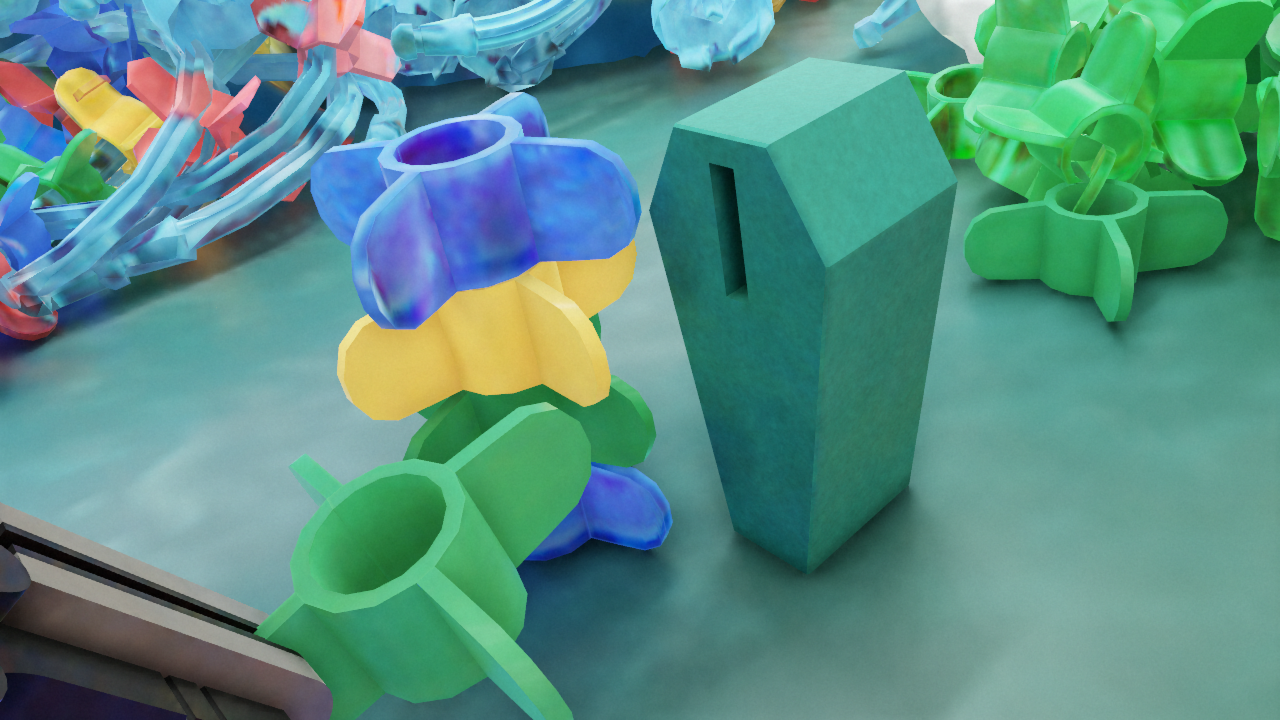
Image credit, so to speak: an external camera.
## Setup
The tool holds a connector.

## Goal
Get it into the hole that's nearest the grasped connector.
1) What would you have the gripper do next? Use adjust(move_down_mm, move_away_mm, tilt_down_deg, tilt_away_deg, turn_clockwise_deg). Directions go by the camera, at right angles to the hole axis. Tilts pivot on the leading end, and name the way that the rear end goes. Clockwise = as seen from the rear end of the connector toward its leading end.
adjust(-11.5, -8.2, -8, -6, 0)
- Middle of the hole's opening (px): (729,236)
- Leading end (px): (579,430)
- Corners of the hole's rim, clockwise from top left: (708,162), (733,168), (749,305), (726,296)
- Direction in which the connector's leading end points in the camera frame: [0.69, -0.61, 0.39]
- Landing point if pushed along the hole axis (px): (743,320)
